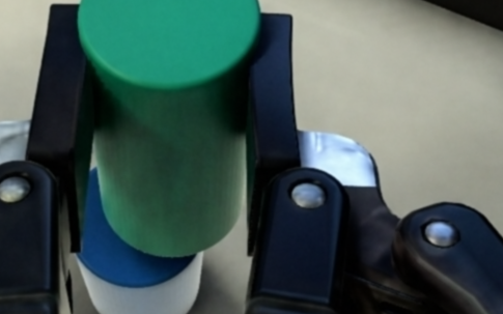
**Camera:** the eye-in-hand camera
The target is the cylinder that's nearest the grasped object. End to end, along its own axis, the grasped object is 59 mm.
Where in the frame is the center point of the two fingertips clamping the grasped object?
(171, 46)
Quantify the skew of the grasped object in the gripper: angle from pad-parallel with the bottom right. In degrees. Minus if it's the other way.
+1
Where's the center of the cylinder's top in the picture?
(136, 218)
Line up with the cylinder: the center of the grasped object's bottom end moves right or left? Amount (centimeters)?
0.79 cm left
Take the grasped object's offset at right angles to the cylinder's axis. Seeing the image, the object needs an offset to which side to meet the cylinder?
The left
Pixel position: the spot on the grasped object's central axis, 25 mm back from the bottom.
(171, 129)
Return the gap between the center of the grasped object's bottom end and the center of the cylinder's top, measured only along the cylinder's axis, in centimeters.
0.59
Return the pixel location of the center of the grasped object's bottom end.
(172, 194)
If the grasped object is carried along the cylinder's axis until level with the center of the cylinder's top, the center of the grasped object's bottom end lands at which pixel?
(173, 202)
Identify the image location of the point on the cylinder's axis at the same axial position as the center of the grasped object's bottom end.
(135, 210)
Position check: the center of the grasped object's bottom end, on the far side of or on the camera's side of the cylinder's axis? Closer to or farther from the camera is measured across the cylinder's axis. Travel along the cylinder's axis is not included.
far side
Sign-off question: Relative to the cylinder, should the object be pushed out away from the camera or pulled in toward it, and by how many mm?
In toward the camera, 2.7 mm
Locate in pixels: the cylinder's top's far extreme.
(132, 151)
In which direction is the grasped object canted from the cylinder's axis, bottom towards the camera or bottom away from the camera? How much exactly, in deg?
13° towards
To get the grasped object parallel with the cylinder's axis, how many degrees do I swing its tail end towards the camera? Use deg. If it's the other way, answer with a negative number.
+13
